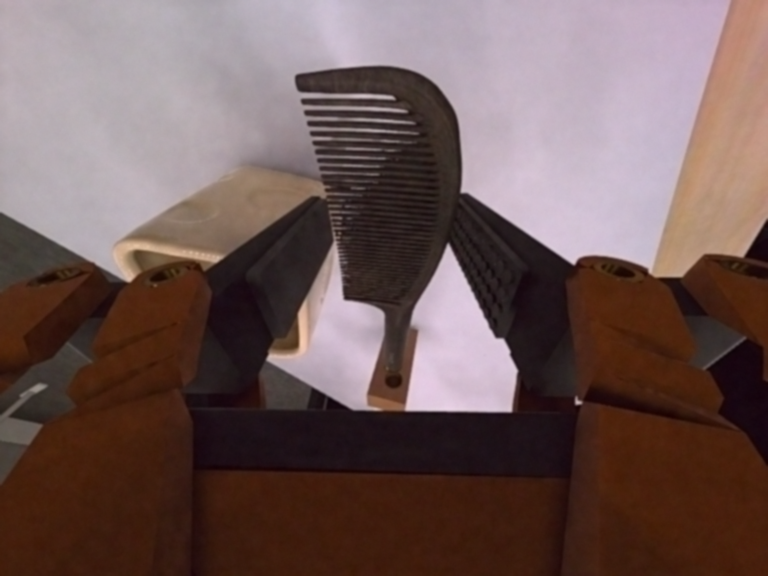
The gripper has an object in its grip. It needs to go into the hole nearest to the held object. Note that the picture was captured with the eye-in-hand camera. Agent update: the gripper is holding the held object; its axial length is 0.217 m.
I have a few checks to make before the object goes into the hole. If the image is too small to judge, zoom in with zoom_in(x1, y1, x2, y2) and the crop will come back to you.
zoom_in(340, 310, 440, 410)
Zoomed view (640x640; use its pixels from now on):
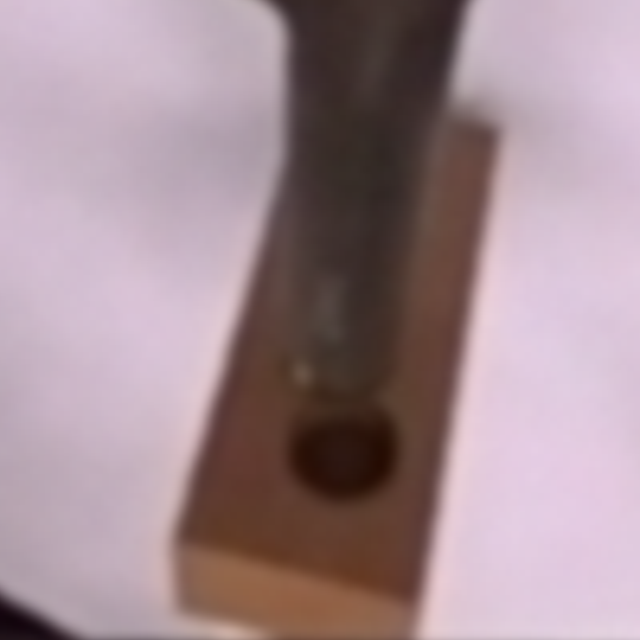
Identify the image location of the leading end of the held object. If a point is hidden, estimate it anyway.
(339, 350)
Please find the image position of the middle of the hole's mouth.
(342, 444)
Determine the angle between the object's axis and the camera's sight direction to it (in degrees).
21
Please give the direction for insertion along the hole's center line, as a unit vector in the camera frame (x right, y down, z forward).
[-0.01, 0.73, 0.68]
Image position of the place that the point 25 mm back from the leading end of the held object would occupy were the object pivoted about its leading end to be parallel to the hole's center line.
(345, 265)
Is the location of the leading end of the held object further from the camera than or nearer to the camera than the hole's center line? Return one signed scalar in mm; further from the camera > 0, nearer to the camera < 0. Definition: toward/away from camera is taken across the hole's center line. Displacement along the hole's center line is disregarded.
2.9
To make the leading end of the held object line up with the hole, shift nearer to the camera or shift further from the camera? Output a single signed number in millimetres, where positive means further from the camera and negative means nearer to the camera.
-2.9
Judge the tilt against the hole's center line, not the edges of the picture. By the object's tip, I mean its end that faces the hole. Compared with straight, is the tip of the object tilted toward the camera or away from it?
The tip is tilted 7° away from the camera.
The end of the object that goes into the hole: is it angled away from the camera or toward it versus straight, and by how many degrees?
Away from the camera, 7°
